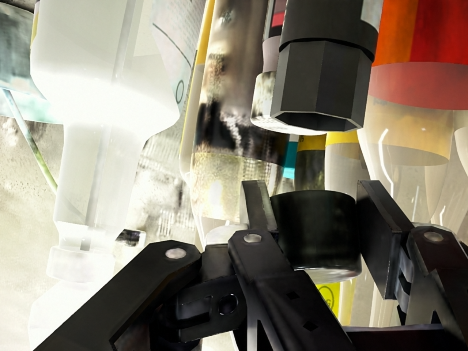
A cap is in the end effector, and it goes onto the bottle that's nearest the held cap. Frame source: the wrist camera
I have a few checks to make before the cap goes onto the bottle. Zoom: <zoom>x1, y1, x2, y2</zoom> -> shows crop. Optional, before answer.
<zoom>170, 50, 450, 330</zoom>
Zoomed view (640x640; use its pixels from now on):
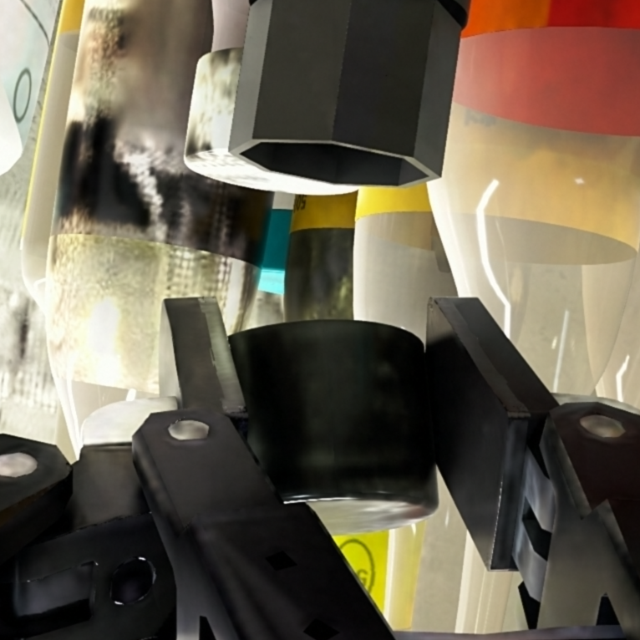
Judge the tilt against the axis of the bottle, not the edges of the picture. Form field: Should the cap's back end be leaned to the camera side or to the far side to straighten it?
The back end should be leaned 14° to the far side.
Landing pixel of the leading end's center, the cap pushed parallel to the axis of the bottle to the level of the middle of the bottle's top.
(333, 190)
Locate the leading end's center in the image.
(309, 354)
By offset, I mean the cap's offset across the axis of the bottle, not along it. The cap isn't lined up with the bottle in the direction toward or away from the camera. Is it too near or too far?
Too far
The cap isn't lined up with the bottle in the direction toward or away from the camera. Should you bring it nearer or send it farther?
Nearer
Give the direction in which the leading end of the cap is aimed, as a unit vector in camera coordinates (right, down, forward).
[-0.03, -0.94, 0.34]
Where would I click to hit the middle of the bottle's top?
(332, 164)
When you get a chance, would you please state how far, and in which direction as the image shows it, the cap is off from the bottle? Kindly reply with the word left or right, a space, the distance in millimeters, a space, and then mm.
right 0.6 mm
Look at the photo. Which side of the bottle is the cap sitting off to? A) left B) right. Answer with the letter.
B
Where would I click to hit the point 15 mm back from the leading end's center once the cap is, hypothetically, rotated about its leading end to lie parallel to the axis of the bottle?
(295, 455)
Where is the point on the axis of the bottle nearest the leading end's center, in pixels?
(306, 347)
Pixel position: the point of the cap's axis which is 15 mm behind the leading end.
(318, 454)
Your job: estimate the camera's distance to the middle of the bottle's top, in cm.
16.3 cm
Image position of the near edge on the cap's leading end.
(308, 318)
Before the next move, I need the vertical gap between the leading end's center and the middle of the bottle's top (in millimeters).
24.9
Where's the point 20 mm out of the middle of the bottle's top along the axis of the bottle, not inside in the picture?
(311, 311)
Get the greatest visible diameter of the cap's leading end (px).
226
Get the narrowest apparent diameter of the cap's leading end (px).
65
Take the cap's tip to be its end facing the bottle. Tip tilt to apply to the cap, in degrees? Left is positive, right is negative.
-12°
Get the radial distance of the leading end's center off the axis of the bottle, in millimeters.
18.1
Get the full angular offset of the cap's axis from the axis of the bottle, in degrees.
19
